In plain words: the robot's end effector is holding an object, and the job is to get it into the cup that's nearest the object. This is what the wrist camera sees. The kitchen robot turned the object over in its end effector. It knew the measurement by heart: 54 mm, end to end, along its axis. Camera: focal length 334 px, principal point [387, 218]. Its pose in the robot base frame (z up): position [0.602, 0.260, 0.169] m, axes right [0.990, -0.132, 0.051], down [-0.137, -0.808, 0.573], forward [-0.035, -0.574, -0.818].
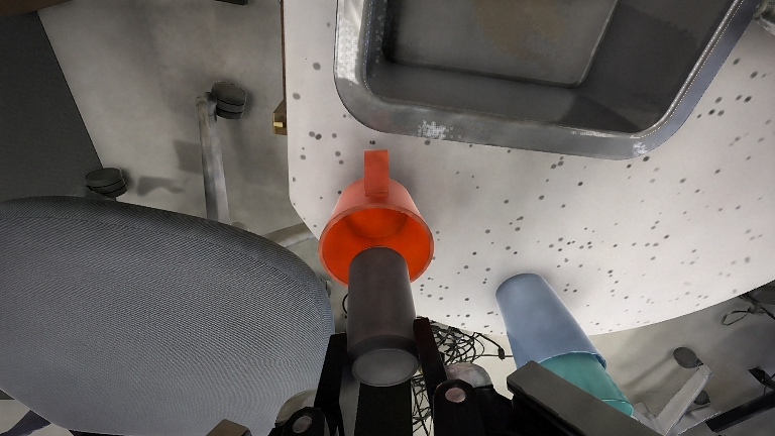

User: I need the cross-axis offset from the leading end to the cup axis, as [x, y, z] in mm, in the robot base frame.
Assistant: [-0.3, 0.1, 0.0]
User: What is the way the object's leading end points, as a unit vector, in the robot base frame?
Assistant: [-0.02, -0.01, -1.00]
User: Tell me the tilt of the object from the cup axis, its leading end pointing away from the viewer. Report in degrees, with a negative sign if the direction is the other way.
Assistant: +0.8
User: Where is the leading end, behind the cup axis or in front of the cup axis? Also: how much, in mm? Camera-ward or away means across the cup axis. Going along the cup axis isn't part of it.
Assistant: 0.1 mm behind
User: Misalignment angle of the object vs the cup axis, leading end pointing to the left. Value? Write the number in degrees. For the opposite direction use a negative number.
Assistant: +1.3
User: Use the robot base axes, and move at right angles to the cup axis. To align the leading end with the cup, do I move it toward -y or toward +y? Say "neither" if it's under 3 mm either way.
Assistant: neither
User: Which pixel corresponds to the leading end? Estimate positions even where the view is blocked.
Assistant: [377, 264]
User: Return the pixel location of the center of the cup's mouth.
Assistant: [376, 253]
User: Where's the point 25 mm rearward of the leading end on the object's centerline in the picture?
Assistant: [380, 304]
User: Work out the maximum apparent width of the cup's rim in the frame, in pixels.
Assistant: 107
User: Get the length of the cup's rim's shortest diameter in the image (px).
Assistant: 81
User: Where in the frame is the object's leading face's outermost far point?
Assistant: [378, 282]
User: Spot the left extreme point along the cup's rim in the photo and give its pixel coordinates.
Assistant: [322, 255]
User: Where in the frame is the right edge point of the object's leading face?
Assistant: [403, 263]
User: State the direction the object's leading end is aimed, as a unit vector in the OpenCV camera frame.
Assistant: [-0.07, -0.56, 0.83]
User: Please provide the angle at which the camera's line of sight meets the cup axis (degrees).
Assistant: 40.9
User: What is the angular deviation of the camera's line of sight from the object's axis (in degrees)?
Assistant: 42.1
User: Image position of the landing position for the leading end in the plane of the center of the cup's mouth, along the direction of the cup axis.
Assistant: [377, 253]
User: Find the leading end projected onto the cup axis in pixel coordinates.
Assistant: [377, 264]
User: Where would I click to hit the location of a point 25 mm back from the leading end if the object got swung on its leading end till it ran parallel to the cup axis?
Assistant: [379, 305]
